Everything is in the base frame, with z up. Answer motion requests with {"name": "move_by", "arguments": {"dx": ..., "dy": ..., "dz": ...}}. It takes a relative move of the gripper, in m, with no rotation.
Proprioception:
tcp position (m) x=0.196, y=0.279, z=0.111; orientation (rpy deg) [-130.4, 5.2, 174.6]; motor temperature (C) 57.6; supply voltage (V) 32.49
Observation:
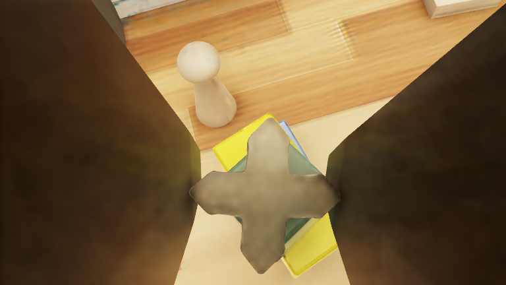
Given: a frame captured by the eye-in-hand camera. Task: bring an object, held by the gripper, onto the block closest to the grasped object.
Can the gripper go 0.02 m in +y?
{"name": "move_by", "arguments": {"dx": 0.000, "dy": 0.020, "dz": 0.000}}
